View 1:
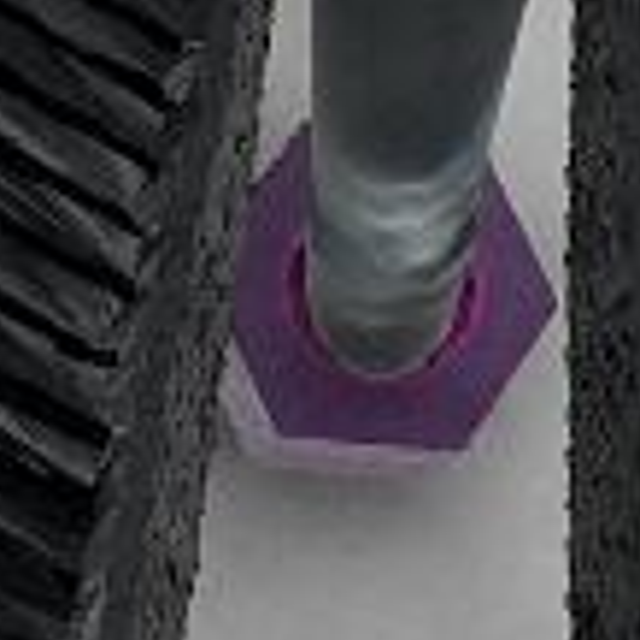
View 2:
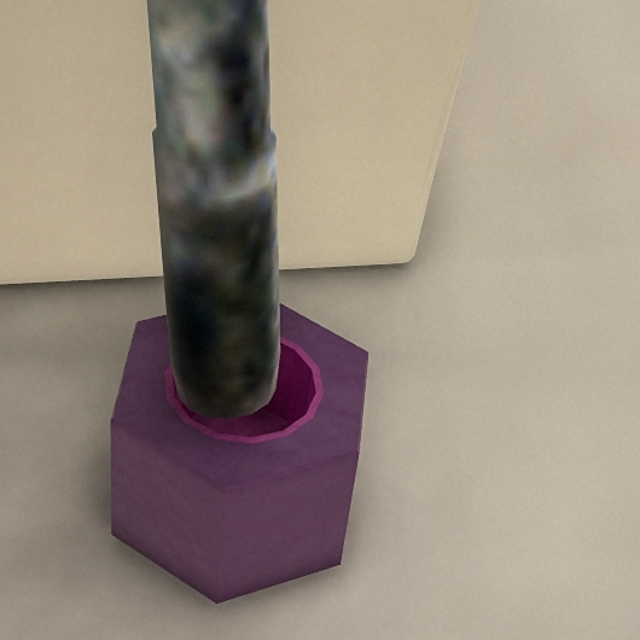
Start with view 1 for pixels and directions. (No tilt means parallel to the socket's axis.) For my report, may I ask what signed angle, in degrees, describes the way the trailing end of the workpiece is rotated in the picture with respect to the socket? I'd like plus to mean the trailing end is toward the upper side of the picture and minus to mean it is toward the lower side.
+3°

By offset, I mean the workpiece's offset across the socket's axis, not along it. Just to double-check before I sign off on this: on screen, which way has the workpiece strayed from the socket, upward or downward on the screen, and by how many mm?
Downward, 4.1 mm

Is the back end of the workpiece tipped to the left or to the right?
left

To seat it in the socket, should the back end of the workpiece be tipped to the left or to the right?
right
